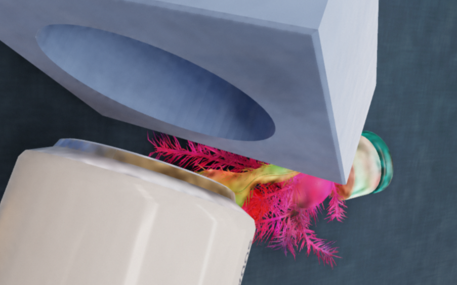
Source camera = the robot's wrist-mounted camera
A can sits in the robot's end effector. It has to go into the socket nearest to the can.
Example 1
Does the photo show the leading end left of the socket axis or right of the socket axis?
Right
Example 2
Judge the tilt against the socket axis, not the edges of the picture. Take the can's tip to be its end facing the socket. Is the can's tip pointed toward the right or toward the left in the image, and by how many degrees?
Toward the left, 4°
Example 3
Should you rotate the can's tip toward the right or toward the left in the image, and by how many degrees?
Toward the right, 4°
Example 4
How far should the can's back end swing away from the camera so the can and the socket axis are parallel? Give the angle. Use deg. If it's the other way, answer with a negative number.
-1
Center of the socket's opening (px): (156, 91)
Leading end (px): (148, 166)
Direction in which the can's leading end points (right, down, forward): [0.28, -0.94, 0.21]
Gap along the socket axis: 21 mm
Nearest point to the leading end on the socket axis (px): (128, 159)
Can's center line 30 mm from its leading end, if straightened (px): (106, 272)
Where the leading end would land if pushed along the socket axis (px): (176, 98)
